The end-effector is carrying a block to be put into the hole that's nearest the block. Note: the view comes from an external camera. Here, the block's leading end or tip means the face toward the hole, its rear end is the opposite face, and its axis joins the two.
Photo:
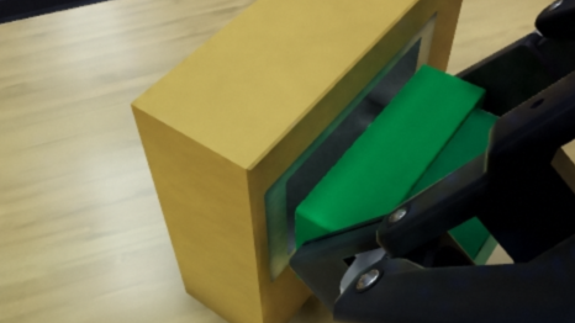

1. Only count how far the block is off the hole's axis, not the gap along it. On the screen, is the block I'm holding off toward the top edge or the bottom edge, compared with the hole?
bottom
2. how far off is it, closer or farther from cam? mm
farther, 2.9 mm
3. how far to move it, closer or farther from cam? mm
closer, 2.9 mm
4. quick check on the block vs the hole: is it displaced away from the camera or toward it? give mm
away from the camera, 2.9 mm
